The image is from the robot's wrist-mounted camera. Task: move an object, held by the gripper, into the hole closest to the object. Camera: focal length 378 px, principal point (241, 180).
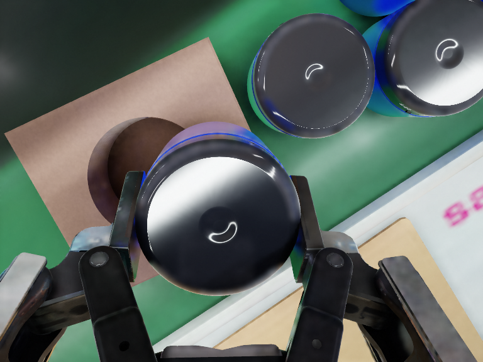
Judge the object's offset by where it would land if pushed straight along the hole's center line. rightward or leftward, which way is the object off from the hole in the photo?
rightward
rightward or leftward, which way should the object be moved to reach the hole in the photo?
leftward
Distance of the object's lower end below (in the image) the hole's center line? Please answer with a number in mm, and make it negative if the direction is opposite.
+1.3
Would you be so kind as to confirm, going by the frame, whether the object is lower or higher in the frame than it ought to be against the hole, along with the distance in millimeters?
Lower, 1.3 mm
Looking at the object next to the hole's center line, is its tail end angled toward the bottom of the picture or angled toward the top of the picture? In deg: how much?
5.3° down
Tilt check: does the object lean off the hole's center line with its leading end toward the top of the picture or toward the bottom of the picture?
Up
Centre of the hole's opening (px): (150, 179)
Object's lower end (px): (216, 183)
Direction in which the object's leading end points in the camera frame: [-0.08, -0.26, 0.96]
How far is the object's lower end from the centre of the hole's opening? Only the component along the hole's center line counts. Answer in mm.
Unclear when looking along the axis: roughly 0 to 13 mm. A side view would settle it.
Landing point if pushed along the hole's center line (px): (216, 181)
